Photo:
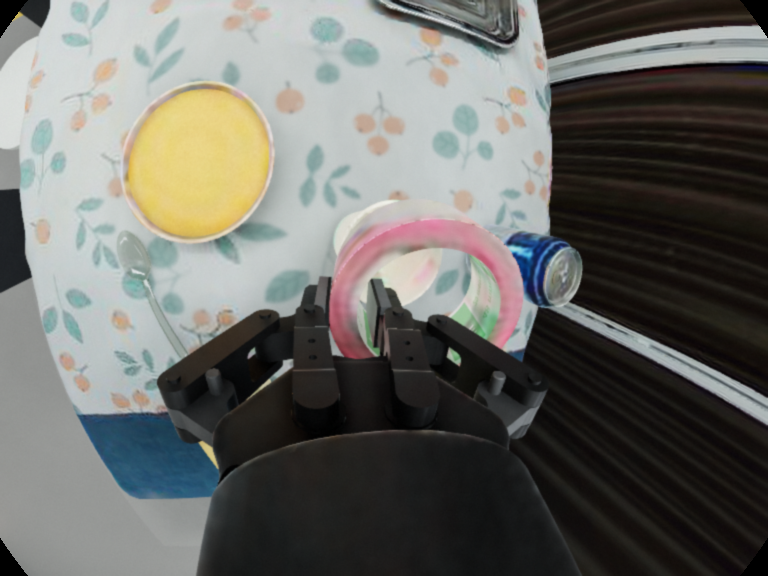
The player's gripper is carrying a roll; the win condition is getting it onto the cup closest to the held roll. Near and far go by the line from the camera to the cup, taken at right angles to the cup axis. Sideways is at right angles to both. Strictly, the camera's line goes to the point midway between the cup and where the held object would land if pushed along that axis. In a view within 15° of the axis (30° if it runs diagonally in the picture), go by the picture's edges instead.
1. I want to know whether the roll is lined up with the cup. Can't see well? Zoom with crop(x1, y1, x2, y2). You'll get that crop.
crop(290, 120, 550, 380)
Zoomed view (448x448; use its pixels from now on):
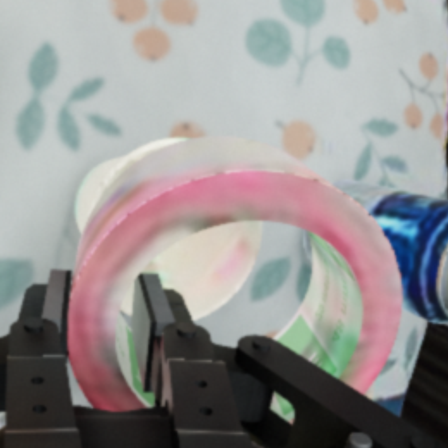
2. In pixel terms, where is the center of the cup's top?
(180,234)
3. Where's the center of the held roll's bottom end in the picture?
(215,276)
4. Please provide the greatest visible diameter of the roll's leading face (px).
278
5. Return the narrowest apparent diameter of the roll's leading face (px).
248
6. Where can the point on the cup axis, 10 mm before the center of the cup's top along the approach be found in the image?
(190,239)
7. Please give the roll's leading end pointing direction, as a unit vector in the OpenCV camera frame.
[-0.11, -0.45, 0.89]
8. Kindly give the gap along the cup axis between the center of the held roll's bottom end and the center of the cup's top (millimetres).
22.6
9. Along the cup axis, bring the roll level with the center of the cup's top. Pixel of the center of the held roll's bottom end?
(191,262)
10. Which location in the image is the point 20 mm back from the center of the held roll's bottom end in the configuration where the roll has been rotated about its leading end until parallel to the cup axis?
(241,291)
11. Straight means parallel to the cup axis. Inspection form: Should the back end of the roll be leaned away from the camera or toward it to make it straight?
The back end should be leaned 7° away from the camera.
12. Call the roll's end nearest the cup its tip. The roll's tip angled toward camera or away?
away
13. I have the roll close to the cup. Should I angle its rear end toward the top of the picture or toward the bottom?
Top
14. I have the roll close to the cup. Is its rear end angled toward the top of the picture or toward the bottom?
Bottom
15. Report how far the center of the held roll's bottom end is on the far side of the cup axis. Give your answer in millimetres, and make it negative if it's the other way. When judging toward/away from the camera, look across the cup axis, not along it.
10.6
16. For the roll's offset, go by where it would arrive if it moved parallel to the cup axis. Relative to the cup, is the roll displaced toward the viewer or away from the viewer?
Away from the viewer
